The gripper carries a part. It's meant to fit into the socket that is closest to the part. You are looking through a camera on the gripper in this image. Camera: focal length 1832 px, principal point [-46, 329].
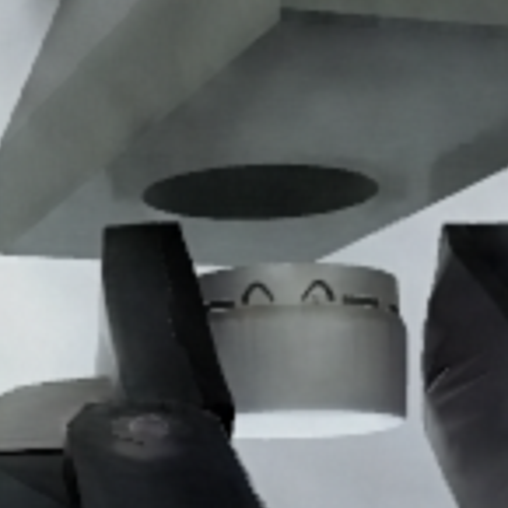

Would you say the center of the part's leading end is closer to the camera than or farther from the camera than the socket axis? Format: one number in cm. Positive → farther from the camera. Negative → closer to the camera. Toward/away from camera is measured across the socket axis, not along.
-0.73

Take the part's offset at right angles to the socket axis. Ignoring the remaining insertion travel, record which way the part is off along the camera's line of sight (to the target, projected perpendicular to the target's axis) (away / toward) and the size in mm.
Toward, 7.3 mm

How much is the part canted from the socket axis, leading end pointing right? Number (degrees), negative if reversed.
0

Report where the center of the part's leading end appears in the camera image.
[285, 283]

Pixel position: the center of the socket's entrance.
[259, 193]

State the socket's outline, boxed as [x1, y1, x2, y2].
[141, 164, 378, 220]

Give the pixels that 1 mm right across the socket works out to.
10.2

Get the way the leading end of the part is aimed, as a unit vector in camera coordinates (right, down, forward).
[0.00, -0.99, 0.16]

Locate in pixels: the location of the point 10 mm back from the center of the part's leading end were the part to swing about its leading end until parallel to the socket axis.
[287, 389]

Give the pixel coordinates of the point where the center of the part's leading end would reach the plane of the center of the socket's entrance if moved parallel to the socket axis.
[282, 174]
